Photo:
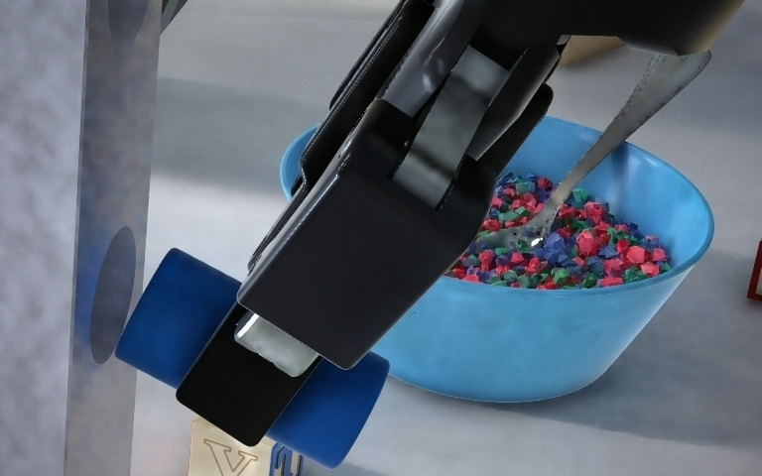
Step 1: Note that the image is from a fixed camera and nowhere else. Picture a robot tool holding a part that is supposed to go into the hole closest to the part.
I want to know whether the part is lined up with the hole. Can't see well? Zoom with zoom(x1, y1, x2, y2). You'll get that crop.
zoom(40, 50, 440, 450)
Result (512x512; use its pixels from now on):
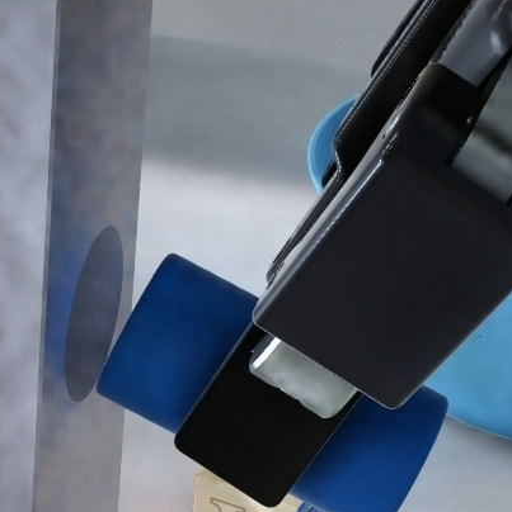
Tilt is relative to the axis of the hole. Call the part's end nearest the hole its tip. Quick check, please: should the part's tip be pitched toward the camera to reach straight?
No
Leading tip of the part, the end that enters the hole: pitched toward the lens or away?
Toward the lens
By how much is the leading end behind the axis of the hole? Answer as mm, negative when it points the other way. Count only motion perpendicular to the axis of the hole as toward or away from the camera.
+0.5
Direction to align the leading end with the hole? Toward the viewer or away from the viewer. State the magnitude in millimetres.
0.5 mm toward
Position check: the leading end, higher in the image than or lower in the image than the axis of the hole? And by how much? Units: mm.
0.1 mm higher
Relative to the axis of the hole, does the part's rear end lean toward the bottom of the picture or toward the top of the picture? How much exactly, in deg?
17° down
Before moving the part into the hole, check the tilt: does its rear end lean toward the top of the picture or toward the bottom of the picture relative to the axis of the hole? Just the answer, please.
down
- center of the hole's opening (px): x=94, y=314
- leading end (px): x=131, y=320
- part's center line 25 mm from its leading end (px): x=254, y=385
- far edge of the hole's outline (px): x=117, y=318
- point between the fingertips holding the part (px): x=250, y=423
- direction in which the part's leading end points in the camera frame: [-0.88, -0.47, -0.05]
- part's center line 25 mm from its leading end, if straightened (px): x=266, y=346
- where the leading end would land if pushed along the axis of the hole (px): x=95, y=313
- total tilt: 20°
